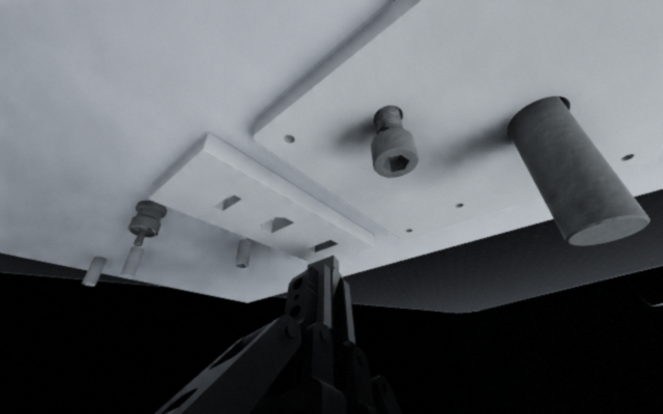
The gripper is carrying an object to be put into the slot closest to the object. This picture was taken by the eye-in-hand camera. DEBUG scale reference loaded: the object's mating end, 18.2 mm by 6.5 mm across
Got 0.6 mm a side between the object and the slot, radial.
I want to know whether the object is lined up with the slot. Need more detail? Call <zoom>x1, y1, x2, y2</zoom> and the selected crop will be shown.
<zoom>250, 200, 360, 310</zoom>
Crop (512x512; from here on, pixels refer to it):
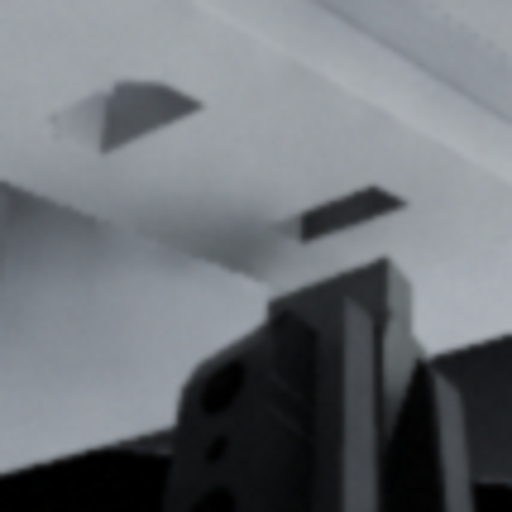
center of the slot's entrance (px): (335, 217)
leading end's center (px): (339, 294)
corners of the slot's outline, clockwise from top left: (263, 228), (373, 186), (410, 205), (301, 244)
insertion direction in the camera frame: [-0.02, -0.84, 0.54]
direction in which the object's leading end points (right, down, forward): [0.02, -0.59, 0.81]
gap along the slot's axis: 10 mm
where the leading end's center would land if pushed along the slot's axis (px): (339, 221)
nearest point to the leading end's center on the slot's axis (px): (335, 289)
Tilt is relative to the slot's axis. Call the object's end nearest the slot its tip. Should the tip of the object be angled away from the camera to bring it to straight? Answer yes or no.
no
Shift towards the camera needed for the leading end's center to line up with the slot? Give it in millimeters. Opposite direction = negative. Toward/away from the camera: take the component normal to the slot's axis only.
2
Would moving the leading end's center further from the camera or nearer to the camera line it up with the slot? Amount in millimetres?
nearer, 2 mm
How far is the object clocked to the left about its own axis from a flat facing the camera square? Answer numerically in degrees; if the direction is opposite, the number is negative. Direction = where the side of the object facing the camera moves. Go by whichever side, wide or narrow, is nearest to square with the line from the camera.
33
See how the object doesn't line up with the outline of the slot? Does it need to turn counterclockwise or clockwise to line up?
counterclockwise
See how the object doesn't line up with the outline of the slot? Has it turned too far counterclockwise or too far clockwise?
clockwise
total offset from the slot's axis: 2 mm
